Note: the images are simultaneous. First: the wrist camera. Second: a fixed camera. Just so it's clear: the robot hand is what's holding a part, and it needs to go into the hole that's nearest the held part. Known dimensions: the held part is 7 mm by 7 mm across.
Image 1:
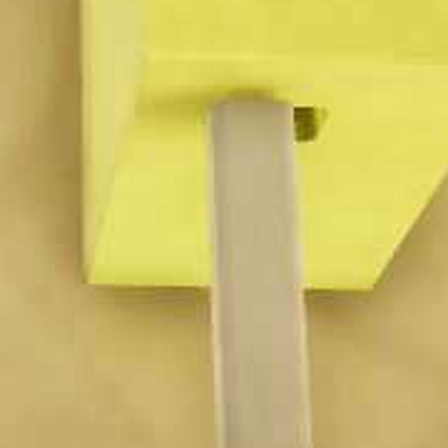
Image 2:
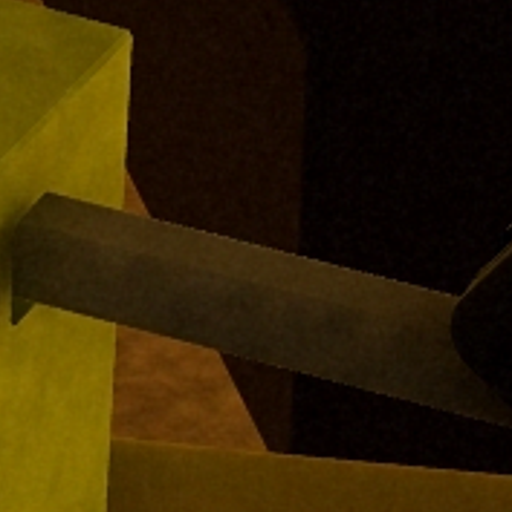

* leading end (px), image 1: (248, 117)
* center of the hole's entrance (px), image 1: (279, 124)
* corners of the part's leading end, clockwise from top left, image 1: (212, 99), (295, 99), (283, 134), (203, 133)
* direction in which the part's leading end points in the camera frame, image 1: [0.01, -0.94, 0.35]
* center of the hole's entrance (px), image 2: (32, 269)
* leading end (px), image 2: (31, 244)
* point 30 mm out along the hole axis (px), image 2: (376, 368)
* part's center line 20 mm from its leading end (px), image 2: (262, 304)
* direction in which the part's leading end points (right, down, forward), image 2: [-0.89, -0.25, 0.38]
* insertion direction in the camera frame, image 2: [-0.89, -0.27, 0.37]
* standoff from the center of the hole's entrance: 1 mm
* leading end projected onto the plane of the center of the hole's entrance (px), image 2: (15, 239)
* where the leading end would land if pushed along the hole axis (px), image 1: (247, 101)

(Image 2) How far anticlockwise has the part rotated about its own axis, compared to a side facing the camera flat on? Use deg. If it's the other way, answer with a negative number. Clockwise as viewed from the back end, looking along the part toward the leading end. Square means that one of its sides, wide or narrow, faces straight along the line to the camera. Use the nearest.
35

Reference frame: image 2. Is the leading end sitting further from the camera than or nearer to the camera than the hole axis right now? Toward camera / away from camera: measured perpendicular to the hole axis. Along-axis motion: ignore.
nearer

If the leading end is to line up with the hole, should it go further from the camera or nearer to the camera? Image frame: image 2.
further

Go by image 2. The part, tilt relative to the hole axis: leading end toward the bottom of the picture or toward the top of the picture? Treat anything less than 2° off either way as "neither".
neither

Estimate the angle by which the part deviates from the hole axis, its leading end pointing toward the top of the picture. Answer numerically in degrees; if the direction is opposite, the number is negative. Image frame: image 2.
-1

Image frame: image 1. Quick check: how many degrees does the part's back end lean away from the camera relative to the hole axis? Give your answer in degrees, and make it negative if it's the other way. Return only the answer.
-1

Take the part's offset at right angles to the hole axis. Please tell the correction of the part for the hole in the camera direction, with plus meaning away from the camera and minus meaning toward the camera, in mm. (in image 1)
+5 mm

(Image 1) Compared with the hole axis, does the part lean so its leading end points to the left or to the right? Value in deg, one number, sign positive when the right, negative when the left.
0
